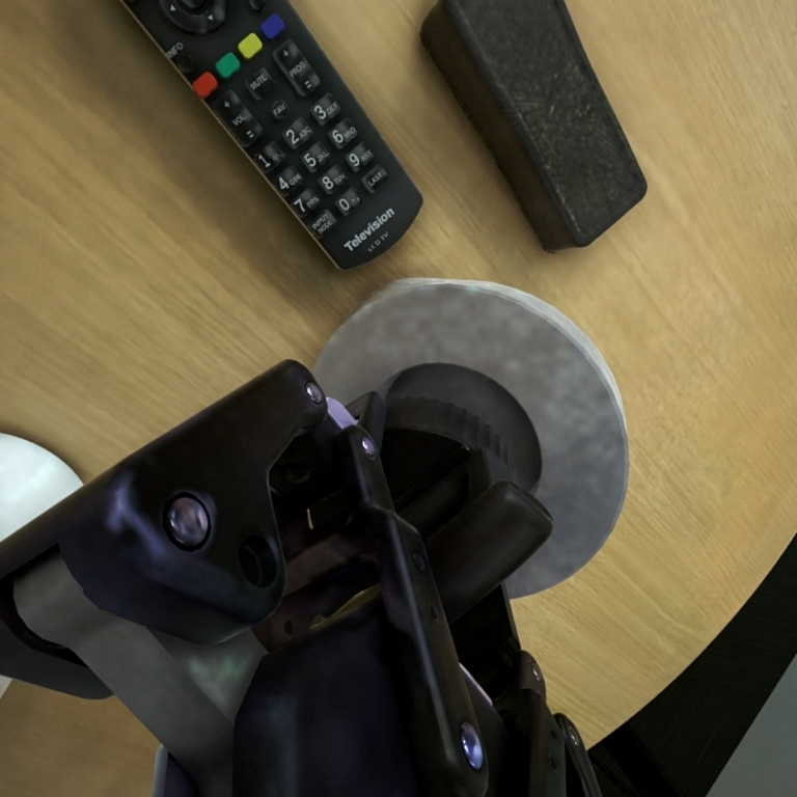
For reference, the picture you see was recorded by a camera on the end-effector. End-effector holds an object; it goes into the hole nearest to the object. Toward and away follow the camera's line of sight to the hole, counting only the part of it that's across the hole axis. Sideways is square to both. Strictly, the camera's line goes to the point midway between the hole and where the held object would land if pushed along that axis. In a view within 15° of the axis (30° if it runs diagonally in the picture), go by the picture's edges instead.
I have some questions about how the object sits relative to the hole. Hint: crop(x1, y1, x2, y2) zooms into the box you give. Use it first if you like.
crop(330, 220, 700, 590)
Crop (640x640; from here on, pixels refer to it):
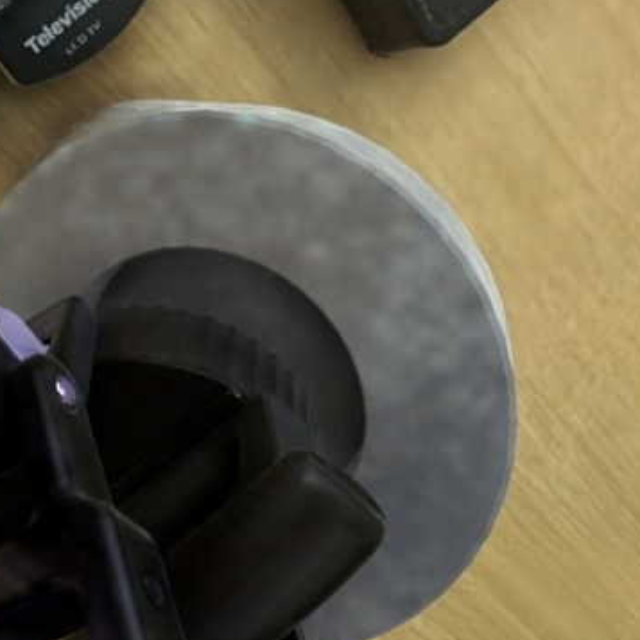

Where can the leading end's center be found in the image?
x=152, y=453

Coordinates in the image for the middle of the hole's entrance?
x=195, y=407

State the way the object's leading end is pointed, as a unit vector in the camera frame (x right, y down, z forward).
[0.16, -0.42, 0.89]

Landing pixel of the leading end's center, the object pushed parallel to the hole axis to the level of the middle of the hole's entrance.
x=168, y=434

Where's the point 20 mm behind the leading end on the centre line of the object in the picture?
x=139, y=516

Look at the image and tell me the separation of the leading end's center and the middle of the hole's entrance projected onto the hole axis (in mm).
9.7 mm

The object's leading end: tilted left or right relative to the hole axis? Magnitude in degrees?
Left, 16 deg

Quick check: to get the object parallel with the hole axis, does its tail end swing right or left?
Left

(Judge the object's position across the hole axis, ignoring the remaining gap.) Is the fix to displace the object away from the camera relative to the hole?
No

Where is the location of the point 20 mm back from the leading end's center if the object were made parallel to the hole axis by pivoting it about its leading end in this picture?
x=114, y=499

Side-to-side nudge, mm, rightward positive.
0.7 mm

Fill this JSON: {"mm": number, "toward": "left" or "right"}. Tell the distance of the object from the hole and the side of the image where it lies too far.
{"mm": 0.7, "toward": "left"}
